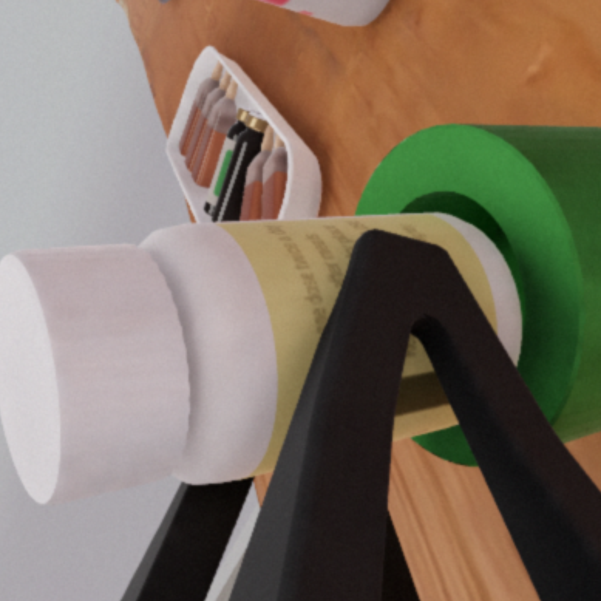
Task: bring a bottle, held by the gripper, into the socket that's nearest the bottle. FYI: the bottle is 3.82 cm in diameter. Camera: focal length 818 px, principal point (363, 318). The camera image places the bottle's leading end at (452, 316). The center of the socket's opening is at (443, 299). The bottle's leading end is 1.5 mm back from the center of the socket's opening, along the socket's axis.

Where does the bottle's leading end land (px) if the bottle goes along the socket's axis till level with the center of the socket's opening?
(458, 315)

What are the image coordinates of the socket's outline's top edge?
(426, 193)

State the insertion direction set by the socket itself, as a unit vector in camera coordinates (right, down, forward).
[0.80, -0.12, 0.59]

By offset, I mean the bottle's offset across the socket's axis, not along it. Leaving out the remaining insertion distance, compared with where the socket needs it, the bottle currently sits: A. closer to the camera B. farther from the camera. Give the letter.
A

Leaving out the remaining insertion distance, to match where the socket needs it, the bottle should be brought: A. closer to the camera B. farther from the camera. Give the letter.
B

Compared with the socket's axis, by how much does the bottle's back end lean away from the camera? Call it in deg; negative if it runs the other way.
0.6

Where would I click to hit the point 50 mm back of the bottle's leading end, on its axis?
(199, 353)

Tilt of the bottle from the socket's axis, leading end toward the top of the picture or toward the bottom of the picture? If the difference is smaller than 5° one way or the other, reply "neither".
neither

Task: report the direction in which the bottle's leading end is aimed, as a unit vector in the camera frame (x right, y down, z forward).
[0.81, -0.11, 0.58]

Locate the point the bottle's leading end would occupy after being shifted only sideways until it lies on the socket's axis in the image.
(437, 300)

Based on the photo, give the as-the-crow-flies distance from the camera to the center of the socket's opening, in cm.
15.3 cm
